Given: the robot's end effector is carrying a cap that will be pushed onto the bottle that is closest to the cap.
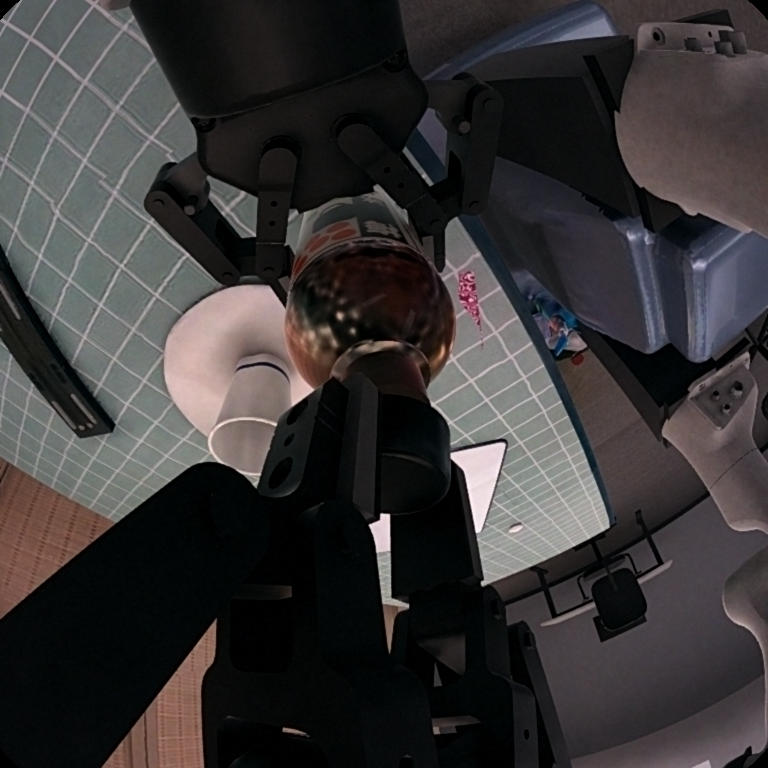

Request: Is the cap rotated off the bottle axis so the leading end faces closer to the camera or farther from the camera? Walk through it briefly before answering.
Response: Leading end at [392, 435]
10 mm back along its center line: [389, 465]
If it were straight, that would be at [398, 466]
The difference has a component of 1.0 px closer to the camera
At about 2.23 px/mm, that's 1.0 / 2.23 = 0.4 mm
Its rear end leans asin(0.4 / 10) = 2° that way, so its leading end points farther from the camera
Answer: farther
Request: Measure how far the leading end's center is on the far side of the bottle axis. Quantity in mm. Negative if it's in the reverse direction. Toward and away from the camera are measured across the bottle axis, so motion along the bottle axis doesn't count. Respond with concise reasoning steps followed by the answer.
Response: Leading end at [392, 435], bottle at [387, 417]
Gap along the axis ≈ 6.3 mm
Pushed straight on, it lands at [388, 418]
Its miss has a component of 0.6 px farther from the camera
Scale that way ≈ 2.39 px/mm
Offset = 0.6 / 2.39 = 0.3 mm
Answer: 0.3
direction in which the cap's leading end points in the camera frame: [0.10, -0.67, 0.74]
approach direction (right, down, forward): [-0.14, -0.67, 0.73]
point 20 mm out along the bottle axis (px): [399, 478]
